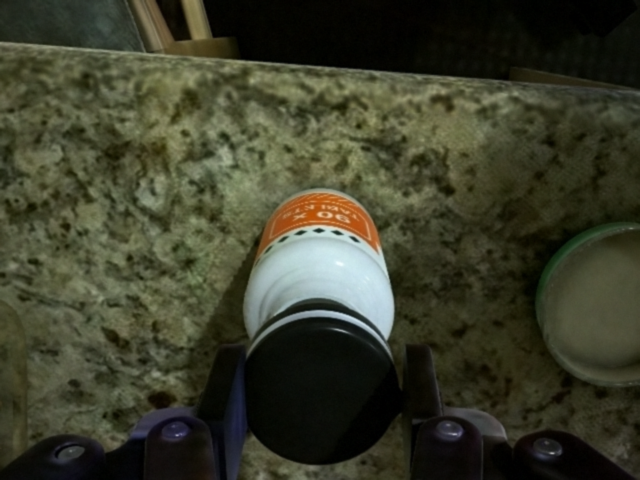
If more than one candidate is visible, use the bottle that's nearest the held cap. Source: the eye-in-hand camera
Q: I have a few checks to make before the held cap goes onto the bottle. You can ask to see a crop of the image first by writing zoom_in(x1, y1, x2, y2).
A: zoom_in(250, 200, 500, 450)
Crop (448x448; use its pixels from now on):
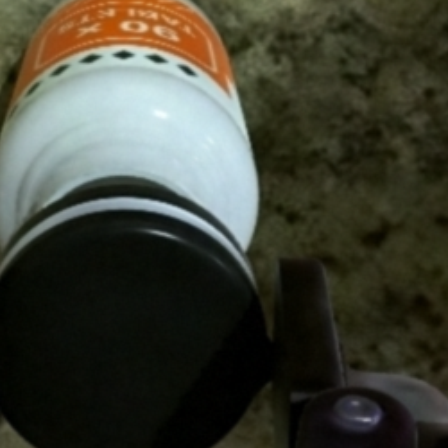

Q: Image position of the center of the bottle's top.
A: [121, 256]

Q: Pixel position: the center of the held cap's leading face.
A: [123, 308]

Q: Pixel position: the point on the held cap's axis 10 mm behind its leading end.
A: [123, 341]

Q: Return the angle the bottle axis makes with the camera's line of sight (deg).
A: 25 degrees

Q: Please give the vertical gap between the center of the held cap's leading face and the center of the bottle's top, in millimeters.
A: 22.9 mm

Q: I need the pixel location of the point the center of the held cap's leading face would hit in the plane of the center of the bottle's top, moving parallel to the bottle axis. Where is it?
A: [124, 243]

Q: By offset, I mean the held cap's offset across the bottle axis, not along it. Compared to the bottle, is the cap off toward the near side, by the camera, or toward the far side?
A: Toward the near side, 2.4 mm.

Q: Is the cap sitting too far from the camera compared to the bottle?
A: No

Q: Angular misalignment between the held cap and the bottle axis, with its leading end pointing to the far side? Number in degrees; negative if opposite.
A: 0

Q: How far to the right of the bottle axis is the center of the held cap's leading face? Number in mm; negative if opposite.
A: 0.4
